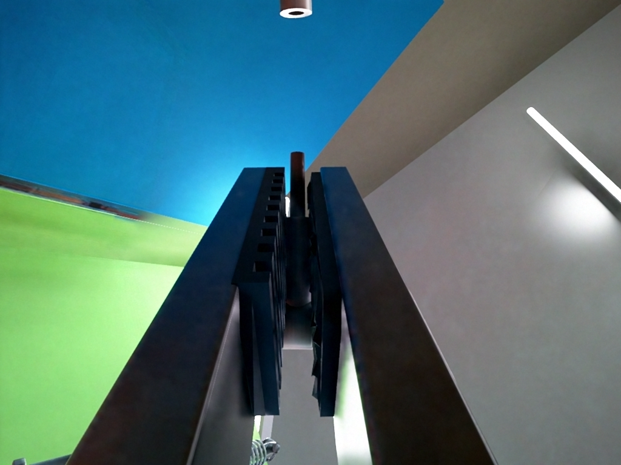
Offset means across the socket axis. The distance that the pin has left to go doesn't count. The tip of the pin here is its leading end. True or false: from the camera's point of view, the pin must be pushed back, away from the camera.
True
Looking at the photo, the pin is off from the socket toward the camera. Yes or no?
Yes
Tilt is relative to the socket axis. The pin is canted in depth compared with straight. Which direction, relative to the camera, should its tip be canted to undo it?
Toward the camera
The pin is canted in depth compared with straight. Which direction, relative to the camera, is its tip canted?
Away from the camera
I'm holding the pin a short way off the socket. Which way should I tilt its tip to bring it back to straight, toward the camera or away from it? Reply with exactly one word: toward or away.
toward
